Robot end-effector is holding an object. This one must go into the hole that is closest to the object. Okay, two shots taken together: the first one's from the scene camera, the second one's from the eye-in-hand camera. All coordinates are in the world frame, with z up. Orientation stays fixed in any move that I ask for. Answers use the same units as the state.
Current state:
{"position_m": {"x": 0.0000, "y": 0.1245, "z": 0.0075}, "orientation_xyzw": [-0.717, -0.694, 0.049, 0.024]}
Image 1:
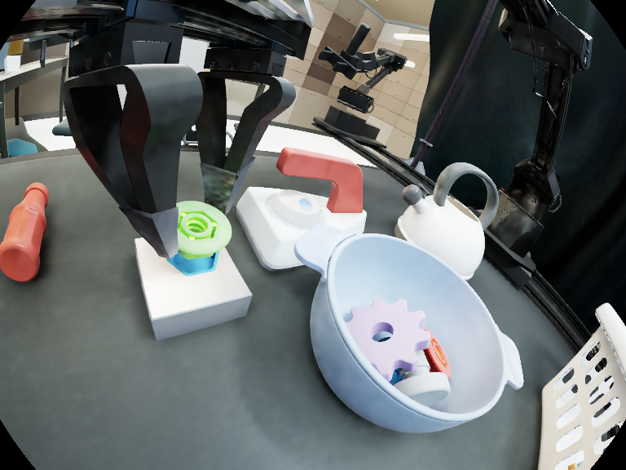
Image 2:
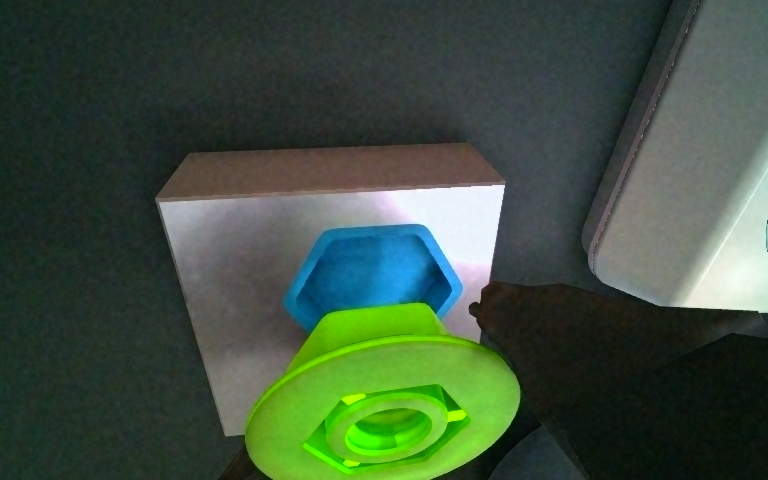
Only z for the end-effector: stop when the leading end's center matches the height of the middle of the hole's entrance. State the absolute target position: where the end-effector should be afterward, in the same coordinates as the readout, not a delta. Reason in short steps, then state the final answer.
Now at {"x": 0.0000, "y": 0.1245, "z": 0.0075}
Move by {"x": 0.0000, "y": 0.0000, "z": -0.0128}
x: 0.0000 + 0.0000 = 0.0000
y: 0.1245 + 0.0000 = 0.1245
z: 0.0075 - 0.0128 = -0.0053
Final answer: {"x": 0.0000, "y": 0.1245, "z": -0.0053}
